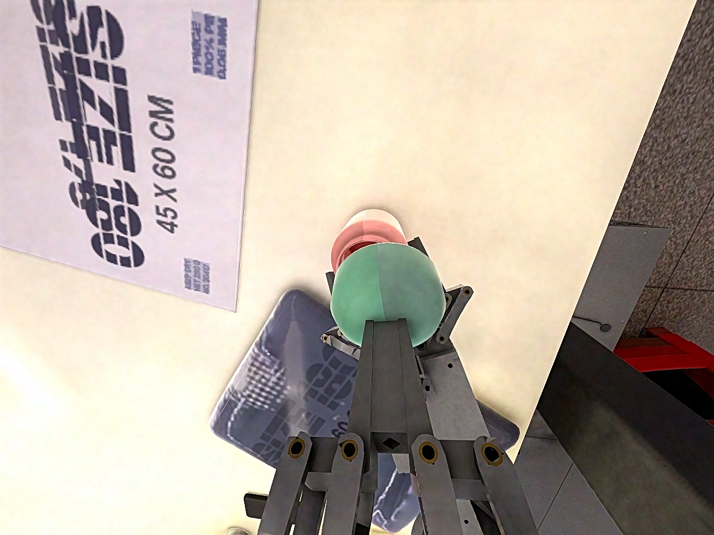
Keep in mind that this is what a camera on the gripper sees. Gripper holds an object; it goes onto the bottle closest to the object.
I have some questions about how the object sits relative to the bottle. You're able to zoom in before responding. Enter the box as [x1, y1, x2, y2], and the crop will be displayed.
[290, 200, 480, 390]
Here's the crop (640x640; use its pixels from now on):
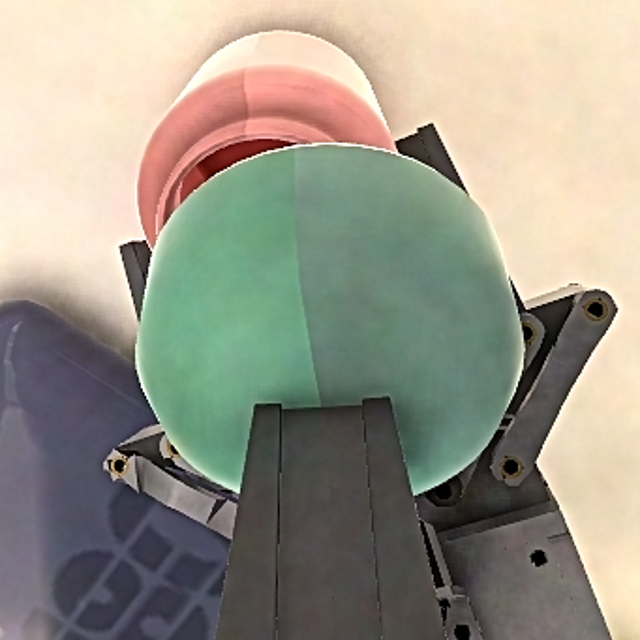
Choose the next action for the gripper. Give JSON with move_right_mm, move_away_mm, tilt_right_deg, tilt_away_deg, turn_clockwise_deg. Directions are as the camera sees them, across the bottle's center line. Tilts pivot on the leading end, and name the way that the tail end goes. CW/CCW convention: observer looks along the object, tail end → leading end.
{"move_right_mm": -14.3, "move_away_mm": 1.9, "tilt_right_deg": -1, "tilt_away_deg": -15, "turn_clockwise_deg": 0}
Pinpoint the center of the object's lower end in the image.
(321, 284)
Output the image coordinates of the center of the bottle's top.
(263, 229)
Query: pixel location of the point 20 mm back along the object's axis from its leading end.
(324, 349)
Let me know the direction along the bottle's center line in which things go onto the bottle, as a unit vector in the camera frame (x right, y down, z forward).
[0.10, -0.34, 0.94]
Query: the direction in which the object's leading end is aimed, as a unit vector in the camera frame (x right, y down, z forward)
[0.08, -0.57, 0.82]
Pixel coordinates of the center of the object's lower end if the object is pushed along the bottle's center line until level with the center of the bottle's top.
(319, 225)
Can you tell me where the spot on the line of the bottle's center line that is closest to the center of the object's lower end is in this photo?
(254, 288)
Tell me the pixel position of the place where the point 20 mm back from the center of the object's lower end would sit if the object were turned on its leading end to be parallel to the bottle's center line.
(323, 326)
